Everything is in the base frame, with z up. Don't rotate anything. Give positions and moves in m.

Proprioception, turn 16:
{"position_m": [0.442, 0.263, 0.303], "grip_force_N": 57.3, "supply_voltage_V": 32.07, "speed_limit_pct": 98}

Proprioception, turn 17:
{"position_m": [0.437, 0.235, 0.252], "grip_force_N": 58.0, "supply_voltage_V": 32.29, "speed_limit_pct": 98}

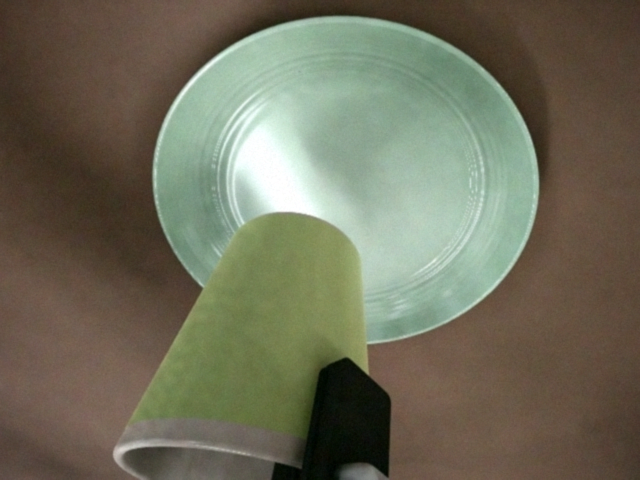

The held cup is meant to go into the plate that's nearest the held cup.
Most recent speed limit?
98%
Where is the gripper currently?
[0.437, 0.235, 0.252]
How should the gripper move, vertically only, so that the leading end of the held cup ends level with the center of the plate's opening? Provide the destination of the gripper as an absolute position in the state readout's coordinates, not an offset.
[0.437, 0.235, 0.211]
